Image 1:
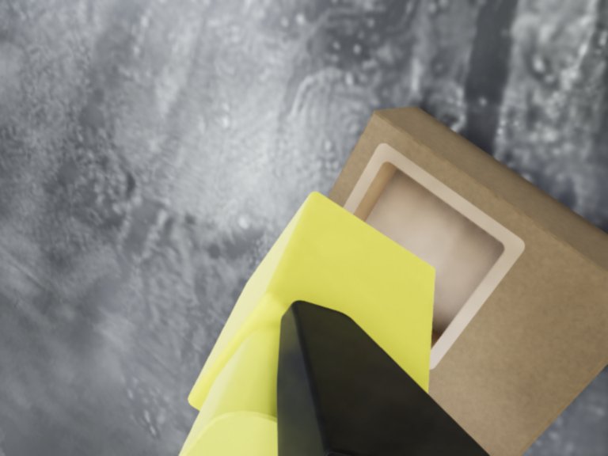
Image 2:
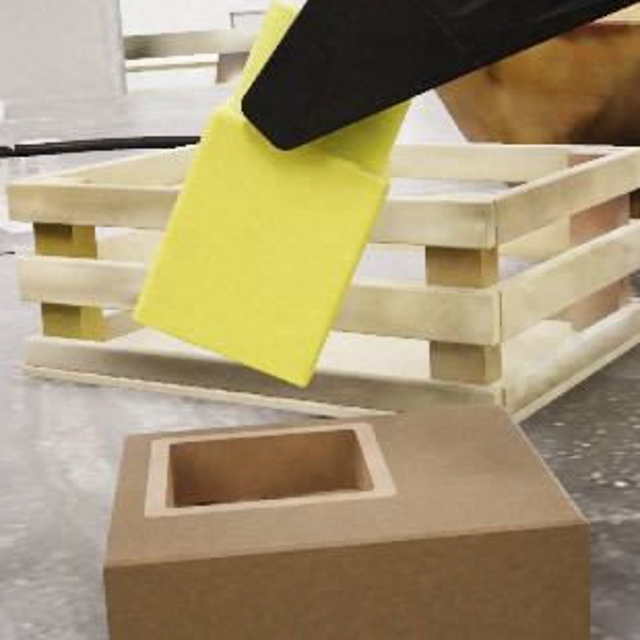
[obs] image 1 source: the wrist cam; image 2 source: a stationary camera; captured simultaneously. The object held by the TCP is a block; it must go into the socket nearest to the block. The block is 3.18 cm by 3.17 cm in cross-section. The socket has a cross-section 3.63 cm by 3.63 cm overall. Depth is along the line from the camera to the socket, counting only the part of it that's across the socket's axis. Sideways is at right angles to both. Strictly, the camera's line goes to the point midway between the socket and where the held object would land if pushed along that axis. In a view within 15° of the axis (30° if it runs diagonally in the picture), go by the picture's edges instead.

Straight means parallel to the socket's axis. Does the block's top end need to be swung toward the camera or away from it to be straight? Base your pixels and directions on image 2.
The top end needs to be swung away from the camera.
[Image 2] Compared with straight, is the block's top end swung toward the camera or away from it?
The top end is swung toward the camera.
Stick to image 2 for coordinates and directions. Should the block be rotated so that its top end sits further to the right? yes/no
no
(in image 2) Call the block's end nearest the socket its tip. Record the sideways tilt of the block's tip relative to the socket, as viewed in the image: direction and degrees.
Left, 25°
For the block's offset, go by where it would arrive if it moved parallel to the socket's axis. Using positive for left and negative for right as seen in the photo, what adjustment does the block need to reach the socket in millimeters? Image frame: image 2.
-5.1 mm
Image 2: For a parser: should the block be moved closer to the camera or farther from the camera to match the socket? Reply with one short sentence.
It should be moved farther from the camera.
